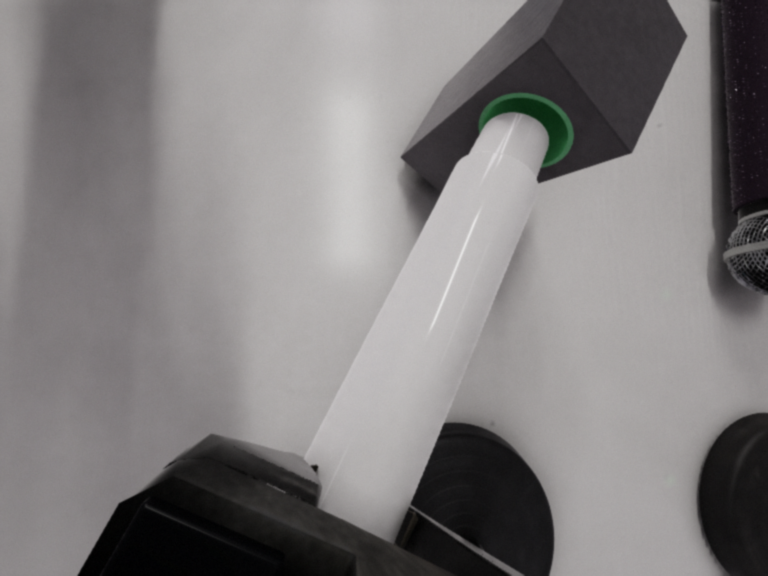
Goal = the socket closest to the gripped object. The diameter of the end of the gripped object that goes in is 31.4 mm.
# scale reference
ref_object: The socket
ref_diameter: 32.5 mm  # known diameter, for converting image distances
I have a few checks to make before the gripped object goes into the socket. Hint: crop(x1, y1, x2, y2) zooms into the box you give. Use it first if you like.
crop(280, 50, 720, 490)
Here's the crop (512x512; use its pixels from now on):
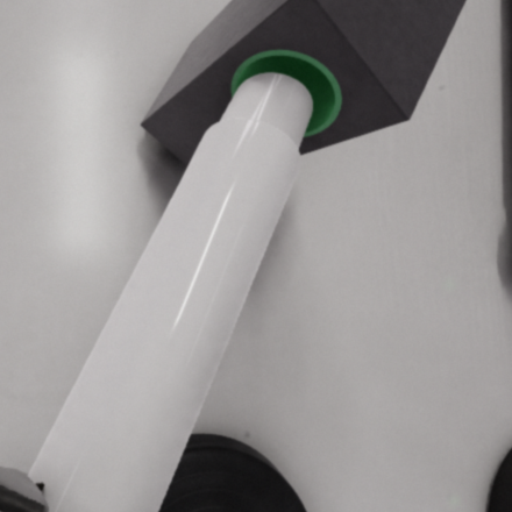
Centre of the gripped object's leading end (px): (273, 103)
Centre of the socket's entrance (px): (282, 99)
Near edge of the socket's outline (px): (304, 60)
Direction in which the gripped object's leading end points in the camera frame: [0.45, -0.87, 0.20]
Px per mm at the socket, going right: 3.0
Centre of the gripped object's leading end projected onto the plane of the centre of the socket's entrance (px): (278, 93)
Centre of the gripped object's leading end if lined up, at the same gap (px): (276, 109)
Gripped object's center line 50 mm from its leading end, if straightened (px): (202, 230)
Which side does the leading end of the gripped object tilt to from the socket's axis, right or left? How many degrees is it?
Left, 3.4°
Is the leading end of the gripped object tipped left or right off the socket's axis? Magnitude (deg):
Left, 3.4°
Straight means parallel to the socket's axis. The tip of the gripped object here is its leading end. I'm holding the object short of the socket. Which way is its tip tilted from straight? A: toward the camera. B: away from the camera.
B
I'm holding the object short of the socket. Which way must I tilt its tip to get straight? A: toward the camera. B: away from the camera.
A
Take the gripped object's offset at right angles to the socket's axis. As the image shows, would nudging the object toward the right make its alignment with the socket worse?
No
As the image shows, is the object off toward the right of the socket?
No
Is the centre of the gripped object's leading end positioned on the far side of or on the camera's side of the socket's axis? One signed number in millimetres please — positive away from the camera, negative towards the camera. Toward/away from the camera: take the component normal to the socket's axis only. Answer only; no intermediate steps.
-2
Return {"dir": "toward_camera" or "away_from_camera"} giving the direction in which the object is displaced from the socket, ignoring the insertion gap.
{"dir": "toward_camera"}
